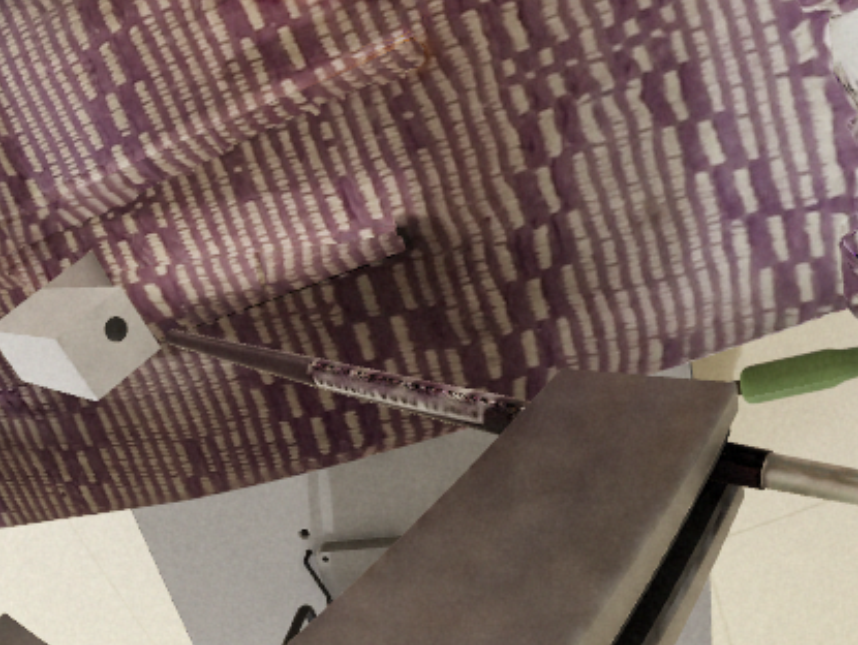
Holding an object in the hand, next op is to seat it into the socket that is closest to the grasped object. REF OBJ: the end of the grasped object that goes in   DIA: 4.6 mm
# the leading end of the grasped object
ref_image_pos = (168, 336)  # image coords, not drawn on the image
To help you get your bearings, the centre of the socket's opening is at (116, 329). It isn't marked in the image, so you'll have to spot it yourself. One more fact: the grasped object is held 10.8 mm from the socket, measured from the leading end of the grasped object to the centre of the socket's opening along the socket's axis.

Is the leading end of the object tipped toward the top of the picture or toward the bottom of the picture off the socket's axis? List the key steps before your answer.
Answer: Leading end at (168, 336)
50 mm back along its center line: (308, 370)
If it were straight, that would be at (296, 345)
The difference has a component of 24.0 px toward the bottom of the picture
At about 5.52 px/mm, that's 24.0 / 5.52 = 4.3 mm
Its back end leans asin(4.3 / 50) = 5° that way, so its leading end points toward the top of the picture
So: Up
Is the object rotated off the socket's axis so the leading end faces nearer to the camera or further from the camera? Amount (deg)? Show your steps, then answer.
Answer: Leading end at (168, 336)
50 mm back along its center line: (308, 370)
If it were straight, that would be at (296, 345)
The difference has a component of 15.1 px further from the camera
At about 4.45 px/mm, that's 15.1 / 4.45 = 3.4 mm
Its back end leans asin(3.4 / 50) = 4° that way, so its leading end points nearer to the camera
So: 4° nearer
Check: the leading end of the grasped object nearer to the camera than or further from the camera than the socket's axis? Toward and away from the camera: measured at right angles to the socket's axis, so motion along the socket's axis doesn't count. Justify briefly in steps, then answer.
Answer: Leading end at (168, 336), socket at (116, 329)
Gap along the axis ≈ 10.8 mm
Pushed straight in, it lands at (147, 334)
Its miss has a component of 32.1 px further from the camera
Scale that way ≈ 3.82 px/mm
Offset = 32.1 / 3.82 = 8.4 mm
So: Further
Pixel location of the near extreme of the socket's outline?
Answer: (105, 328)
